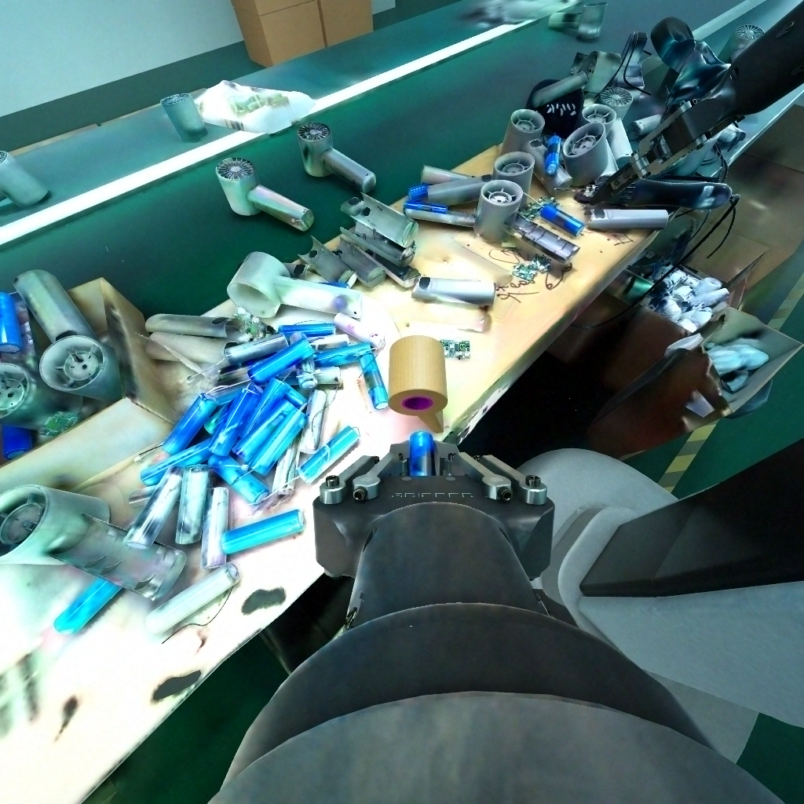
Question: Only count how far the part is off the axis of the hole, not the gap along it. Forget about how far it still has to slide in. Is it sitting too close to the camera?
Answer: Yes
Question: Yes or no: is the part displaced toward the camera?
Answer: Yes
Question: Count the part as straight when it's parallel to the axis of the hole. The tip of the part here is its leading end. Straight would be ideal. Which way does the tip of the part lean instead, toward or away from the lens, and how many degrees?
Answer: Away from the lens, 14.6°
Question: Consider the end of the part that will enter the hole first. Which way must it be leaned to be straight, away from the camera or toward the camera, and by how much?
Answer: Toward the camera, 14.6°
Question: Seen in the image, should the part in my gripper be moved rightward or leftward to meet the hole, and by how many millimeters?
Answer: Leftward, 2 mm
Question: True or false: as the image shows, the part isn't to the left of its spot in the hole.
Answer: True
